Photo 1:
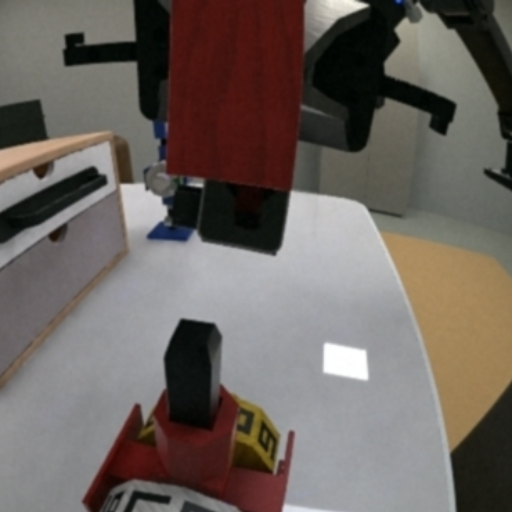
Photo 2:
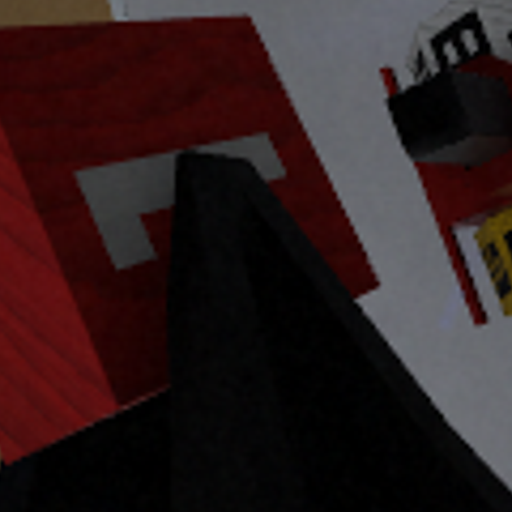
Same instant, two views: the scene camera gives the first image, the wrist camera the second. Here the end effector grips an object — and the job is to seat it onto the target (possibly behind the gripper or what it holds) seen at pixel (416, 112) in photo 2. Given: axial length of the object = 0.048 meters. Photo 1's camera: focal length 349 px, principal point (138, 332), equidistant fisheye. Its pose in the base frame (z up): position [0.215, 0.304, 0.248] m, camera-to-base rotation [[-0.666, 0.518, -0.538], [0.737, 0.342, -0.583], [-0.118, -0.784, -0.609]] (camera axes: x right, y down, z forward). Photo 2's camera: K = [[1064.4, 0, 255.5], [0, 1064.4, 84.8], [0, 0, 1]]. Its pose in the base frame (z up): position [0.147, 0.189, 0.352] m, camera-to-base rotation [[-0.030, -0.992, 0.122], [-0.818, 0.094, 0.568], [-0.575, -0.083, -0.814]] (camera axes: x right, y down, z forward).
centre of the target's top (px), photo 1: (192, 330)
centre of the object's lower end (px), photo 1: (237, 171)
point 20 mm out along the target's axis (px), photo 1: (189, 253)
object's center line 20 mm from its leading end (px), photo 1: (244, 75)
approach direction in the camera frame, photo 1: [0.12, 0.78, 0.61]
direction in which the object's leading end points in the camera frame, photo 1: [-0.02, 0.84, 0.54]
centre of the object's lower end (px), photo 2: (264, 176)
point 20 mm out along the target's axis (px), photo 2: (354, 103)
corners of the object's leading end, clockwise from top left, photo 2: (161, 80), (249, 13), (383, 285), (279, 336)
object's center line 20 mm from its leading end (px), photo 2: (167, 201)
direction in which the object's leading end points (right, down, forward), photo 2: [0.60, -0.08, 0.80]
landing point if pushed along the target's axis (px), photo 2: (389, 178)
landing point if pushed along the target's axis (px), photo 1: (234, 316)
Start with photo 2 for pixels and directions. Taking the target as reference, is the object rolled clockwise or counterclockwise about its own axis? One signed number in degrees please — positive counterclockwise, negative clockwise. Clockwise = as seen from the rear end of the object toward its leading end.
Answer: +8
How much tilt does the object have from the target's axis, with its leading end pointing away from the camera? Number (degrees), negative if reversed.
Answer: -1
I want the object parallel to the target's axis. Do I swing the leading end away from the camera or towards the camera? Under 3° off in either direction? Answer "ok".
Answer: ok
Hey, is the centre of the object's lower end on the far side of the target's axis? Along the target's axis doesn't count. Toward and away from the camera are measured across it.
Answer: yes
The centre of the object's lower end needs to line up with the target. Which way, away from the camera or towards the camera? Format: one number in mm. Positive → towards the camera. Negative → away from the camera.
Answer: +4.1
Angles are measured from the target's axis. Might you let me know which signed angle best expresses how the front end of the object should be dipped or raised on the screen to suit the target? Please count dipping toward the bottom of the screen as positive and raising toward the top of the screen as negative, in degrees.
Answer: +10°
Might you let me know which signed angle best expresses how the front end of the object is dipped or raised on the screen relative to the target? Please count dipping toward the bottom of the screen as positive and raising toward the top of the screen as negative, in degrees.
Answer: -10°
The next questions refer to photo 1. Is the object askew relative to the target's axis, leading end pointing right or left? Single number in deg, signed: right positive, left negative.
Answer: -7
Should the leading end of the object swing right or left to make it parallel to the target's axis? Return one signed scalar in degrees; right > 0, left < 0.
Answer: +7
